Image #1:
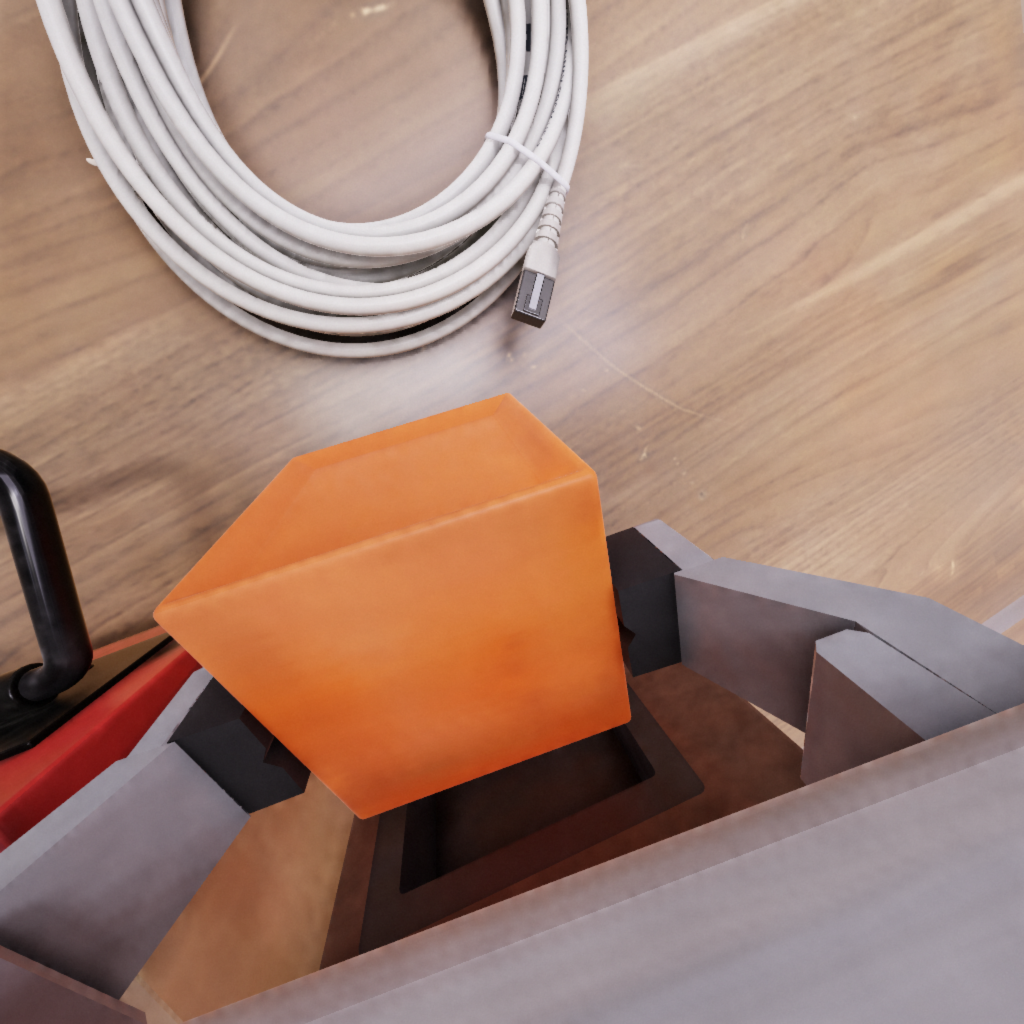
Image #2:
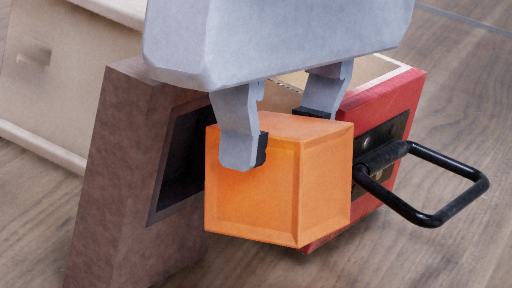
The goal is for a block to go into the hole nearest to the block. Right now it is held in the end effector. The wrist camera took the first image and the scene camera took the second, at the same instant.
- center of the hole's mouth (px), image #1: [509, 728]
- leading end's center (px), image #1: [481, 659]
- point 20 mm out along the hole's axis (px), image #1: [484, 667]
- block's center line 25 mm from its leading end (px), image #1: [448, 584]
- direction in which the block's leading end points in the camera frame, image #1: [0.24, 0.83, 0.50]
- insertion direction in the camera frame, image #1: [0.31, 0.92, 0.25]
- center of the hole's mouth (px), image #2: [195, 153]
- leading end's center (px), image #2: [232, 168]
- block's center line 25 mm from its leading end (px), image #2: [275, 175]
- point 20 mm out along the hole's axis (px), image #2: [227, 168]
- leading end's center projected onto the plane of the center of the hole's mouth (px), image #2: [195, 151]
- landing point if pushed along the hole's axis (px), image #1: [510, 731]
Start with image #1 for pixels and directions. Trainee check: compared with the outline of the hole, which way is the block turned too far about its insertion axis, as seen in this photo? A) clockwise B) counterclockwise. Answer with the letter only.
A
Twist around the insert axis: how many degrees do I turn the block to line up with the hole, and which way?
3.3°, counterclockwise
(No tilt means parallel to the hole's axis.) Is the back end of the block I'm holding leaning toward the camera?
Yes.
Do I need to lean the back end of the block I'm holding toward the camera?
No.
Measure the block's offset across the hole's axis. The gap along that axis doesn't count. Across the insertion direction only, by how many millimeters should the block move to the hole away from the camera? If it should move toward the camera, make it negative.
+1 mm
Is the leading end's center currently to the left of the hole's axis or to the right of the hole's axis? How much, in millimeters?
0 mm
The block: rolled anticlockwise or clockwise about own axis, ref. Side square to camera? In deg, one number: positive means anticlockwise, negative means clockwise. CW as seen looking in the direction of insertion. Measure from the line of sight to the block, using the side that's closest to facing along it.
-11.1
